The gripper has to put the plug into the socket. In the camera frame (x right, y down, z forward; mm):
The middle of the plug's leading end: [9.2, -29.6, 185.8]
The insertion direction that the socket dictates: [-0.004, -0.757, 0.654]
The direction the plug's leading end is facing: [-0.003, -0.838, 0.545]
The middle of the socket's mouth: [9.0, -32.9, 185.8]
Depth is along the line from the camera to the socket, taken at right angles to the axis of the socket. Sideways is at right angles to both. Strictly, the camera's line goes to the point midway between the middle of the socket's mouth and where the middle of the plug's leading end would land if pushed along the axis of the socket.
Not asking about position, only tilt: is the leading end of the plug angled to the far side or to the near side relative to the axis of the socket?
near side
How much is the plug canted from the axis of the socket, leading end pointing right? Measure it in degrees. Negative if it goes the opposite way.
1
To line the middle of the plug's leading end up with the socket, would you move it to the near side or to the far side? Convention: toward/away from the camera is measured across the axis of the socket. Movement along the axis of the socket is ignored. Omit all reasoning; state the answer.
near side
